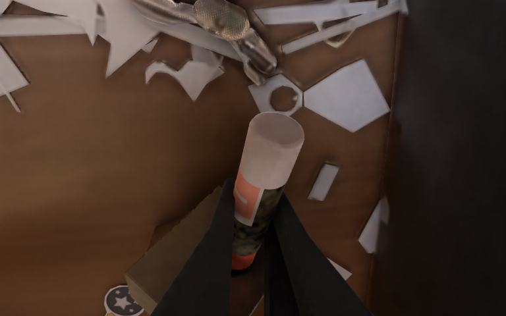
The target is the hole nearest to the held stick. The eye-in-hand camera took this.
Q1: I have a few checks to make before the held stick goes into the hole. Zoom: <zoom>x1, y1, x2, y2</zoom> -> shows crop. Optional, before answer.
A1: <zoom>190, 170, 320, 300</zoom>
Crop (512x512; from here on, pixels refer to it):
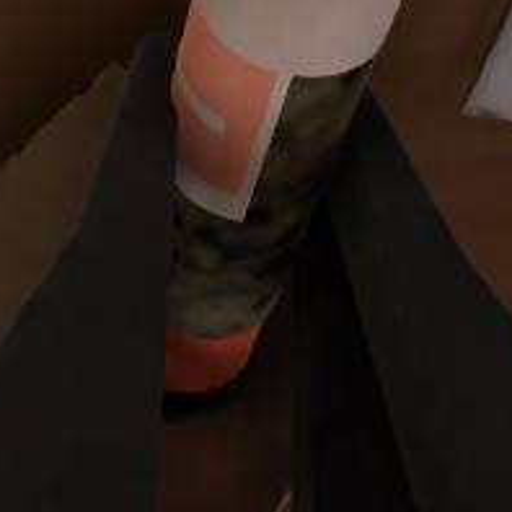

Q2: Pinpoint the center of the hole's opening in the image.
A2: (170, 336)

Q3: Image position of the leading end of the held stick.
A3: (186, 332)

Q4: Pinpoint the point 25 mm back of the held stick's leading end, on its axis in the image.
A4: (221, 222)

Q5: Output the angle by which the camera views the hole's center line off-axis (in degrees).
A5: 26

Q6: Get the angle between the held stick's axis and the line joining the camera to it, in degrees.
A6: 30

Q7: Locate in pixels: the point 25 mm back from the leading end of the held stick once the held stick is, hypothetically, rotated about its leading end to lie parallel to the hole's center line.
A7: (219, 236)

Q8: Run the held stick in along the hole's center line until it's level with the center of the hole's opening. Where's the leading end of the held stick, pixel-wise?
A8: (182, 343)

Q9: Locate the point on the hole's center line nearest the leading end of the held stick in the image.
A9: (173, 326)

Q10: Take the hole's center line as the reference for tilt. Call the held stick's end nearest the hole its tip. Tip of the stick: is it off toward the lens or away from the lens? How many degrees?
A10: Toward the lens, 4°
